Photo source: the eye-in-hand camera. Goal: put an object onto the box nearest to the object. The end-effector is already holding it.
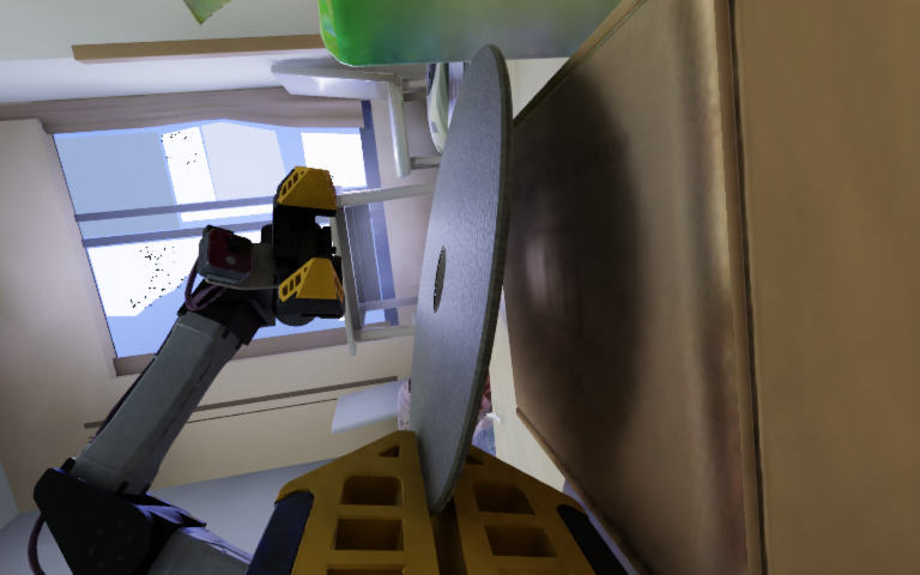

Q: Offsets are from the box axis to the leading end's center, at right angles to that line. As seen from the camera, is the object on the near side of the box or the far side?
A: far
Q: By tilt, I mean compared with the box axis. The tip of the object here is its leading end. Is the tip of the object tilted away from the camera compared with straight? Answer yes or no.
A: yes
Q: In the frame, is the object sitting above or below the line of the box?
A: Above
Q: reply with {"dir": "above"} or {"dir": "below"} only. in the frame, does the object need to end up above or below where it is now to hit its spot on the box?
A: {"dir": "below"}
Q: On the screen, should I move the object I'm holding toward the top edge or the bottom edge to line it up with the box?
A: bottom
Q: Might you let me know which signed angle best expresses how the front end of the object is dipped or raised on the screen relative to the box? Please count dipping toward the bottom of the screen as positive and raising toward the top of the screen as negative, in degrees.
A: +14°
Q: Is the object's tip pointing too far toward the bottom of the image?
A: Yes
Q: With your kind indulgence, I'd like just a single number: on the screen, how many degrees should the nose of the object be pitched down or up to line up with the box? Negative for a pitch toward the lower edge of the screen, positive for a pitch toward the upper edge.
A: +14°
